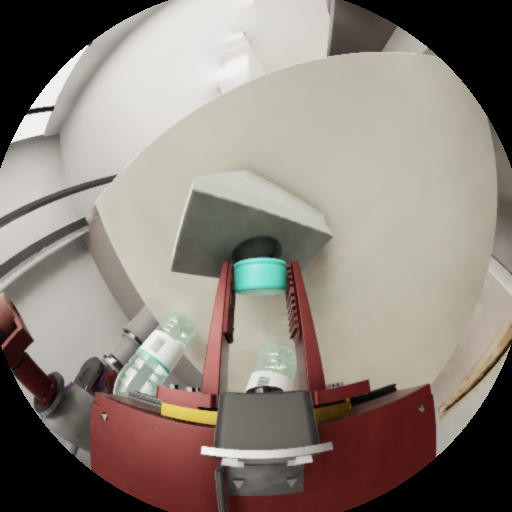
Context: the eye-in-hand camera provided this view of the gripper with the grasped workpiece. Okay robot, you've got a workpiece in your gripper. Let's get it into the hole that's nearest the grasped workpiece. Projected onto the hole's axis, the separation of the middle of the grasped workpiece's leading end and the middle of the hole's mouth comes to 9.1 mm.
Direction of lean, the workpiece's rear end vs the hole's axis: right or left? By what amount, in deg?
14 degrees left

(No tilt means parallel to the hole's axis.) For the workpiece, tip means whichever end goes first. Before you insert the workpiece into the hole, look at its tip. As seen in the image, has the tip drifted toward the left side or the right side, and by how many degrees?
The right side, 14 degrees

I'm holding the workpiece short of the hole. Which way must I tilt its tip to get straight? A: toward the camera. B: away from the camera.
B

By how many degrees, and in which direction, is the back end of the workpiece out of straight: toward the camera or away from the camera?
21°, away from the camera

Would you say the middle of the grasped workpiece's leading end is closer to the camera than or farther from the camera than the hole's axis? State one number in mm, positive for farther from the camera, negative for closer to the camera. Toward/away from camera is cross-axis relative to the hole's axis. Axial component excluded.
-0.5

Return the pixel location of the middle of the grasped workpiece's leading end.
(260, 265)

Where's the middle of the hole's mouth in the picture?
(257, 255)

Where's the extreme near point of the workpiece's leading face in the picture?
(254, 258)

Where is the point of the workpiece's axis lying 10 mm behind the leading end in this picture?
(260, 281)

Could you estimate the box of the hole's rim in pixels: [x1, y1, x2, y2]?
[230, 235, 282, 272]

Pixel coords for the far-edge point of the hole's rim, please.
(261, 270)

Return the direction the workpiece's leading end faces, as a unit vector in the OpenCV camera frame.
[-0.03, -0.95, 0.32]

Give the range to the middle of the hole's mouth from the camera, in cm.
12.5 cm

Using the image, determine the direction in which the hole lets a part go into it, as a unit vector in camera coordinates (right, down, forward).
[-0.22, -0.73, 0.65]

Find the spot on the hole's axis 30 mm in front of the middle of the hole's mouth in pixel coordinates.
(268, 293)

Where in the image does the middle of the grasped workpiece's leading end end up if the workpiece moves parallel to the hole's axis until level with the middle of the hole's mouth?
(257, 255)

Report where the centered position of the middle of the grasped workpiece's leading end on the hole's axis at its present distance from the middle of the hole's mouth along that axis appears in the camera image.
(260, 266)
